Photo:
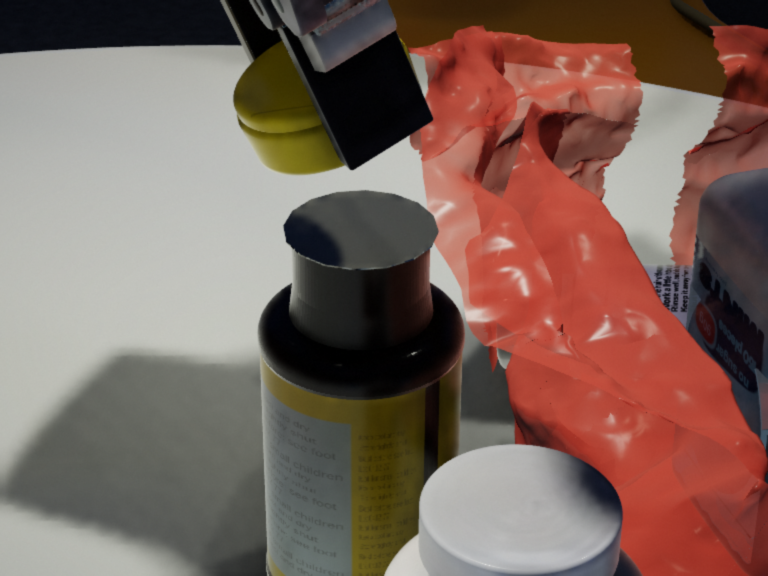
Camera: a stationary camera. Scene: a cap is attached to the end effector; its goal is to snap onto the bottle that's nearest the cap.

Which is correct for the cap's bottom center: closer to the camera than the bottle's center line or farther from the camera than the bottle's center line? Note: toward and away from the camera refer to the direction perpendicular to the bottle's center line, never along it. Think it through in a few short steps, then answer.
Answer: Bottom at (338, 120), bottle at (360, 228)
Gap along the axis ≈ 28.8 mm
Pushed straight on, it lands at (339, 232)
Its miss has a component of 4.0 px closer to the camera
Scale that way ≈ 2.19 px/mm
Offset = 4.0 / 2.19 = 1.8 mm
Final answer: Closer

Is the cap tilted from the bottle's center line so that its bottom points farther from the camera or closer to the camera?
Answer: Farther

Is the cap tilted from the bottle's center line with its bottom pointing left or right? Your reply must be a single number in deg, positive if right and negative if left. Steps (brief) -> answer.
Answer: Bottom at (338, 120)
10 mm back along its center line: (322, 84)
If it were straight, that would be at (338, 80)
The difference has a component of 16.4 px left
At about 4.55 px/mm, that's 16.4 / 4.55 = 3.6 mm
Its top leans asin(3.6 / 10) = 21° that way, so its bottom points right
Final answer: +21
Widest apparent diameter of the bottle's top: 154 px
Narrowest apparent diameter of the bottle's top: 78 px
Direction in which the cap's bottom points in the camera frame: [0.35, 0.76, 0.55]
